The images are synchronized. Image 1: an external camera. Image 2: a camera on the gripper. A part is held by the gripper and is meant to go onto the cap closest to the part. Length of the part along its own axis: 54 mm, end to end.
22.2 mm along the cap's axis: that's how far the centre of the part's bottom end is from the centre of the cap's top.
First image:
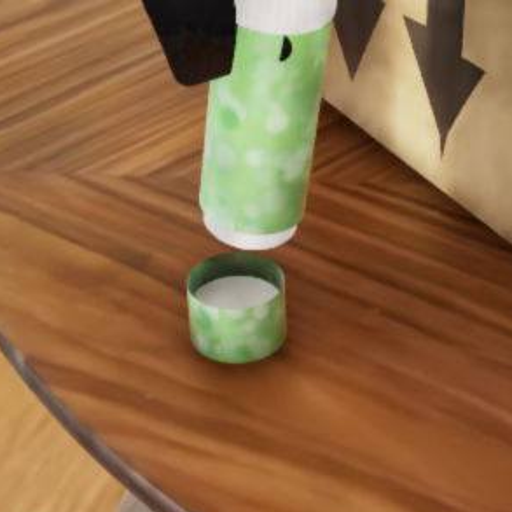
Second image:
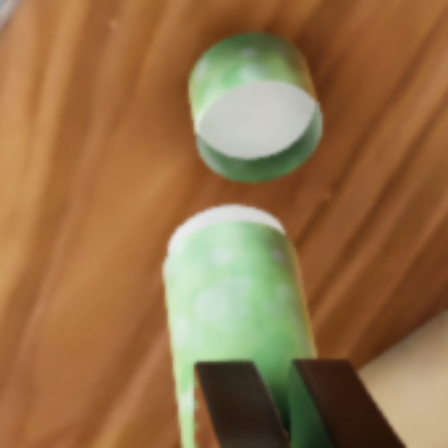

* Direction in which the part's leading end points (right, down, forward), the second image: [0.00, -0.74, 0.67]
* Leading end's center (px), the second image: (225, 240)
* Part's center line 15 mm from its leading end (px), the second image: (239, 325)
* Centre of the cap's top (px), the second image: (255, 114)
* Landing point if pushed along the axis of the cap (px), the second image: (208, 144)
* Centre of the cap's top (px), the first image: (237, 300)
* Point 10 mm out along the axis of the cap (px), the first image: (234, 257)
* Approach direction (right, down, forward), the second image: [0.02, -0.65, 0.76]

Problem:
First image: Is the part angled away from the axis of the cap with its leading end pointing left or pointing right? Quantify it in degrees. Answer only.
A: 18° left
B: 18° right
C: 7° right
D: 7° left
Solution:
D

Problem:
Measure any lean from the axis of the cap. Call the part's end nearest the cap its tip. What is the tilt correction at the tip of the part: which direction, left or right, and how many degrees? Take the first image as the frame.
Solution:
Right, 7°
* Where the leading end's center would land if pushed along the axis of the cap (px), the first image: (254, 326)
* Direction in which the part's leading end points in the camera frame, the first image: [-0.08, 0.73, 0.68]
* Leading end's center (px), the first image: (249, 225)

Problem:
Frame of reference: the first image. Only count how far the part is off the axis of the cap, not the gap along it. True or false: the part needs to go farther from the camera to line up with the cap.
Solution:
True

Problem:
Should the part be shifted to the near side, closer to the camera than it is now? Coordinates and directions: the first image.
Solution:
No
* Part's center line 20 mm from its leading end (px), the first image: (260, 127)
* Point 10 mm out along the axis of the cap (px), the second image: (264, 155)

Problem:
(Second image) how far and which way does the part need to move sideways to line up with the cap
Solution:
7.6 mm right

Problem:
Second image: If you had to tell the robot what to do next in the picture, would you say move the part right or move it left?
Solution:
I'd say move it right.
